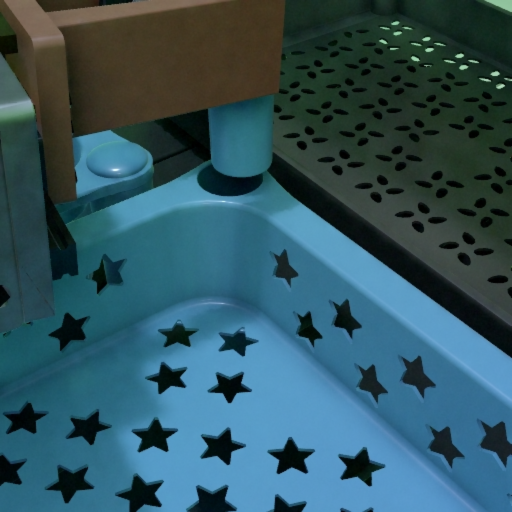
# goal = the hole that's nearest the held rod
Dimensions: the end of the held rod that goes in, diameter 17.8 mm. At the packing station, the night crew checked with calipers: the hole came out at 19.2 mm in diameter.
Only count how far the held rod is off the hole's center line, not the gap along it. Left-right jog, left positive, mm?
3.5 mm

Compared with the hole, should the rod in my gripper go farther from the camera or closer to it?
It should go farther from the camera.

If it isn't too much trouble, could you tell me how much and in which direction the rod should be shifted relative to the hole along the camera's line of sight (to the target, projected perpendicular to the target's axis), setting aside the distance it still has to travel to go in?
1.8 mm away from the camera

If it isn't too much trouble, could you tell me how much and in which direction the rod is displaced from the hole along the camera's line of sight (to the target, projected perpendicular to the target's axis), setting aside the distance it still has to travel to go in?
1.8 mm toward the camera
